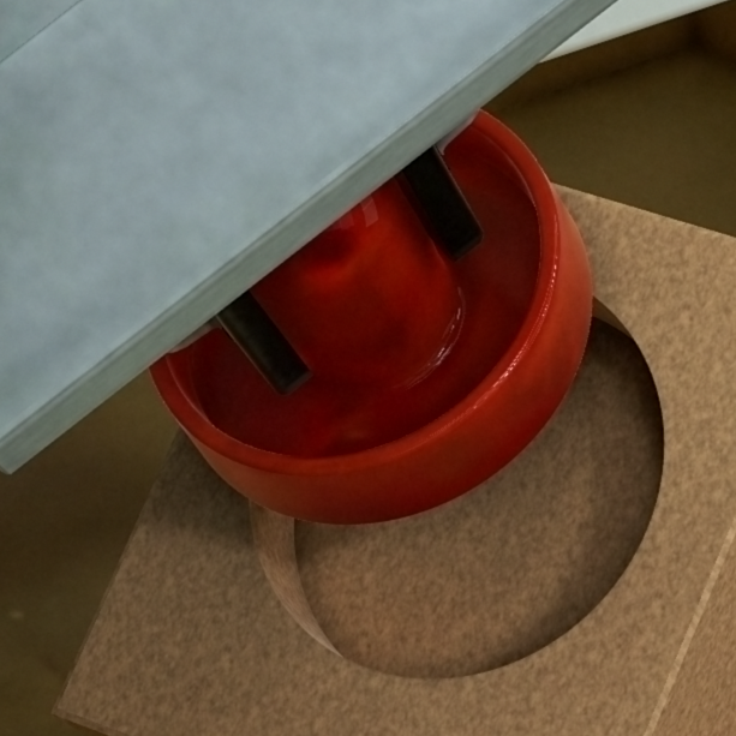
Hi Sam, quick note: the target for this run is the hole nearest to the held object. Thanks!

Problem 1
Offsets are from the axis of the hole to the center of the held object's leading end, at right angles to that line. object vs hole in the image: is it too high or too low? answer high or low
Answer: high

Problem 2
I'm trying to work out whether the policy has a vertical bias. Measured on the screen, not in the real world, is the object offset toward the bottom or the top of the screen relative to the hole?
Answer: Top

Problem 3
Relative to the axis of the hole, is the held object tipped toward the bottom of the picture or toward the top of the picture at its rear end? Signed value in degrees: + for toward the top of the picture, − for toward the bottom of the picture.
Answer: 8

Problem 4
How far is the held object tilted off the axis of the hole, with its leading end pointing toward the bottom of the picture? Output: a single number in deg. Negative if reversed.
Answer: 8

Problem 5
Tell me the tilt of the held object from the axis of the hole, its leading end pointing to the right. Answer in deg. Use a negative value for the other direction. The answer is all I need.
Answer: -2

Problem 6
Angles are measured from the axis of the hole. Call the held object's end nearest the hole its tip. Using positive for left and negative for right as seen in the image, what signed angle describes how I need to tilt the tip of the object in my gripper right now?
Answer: -2°
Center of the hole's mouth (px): (453, 465)
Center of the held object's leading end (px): (385, 331)
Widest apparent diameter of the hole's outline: 442 px
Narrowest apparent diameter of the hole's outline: 388 px
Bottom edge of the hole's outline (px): (450, 678)
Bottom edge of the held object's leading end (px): (370, 527)
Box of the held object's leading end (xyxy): [180, 144, 594, 528]
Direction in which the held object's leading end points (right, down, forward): [0.28, 0.48, 0.83]
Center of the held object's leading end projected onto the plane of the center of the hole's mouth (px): (410, 356)
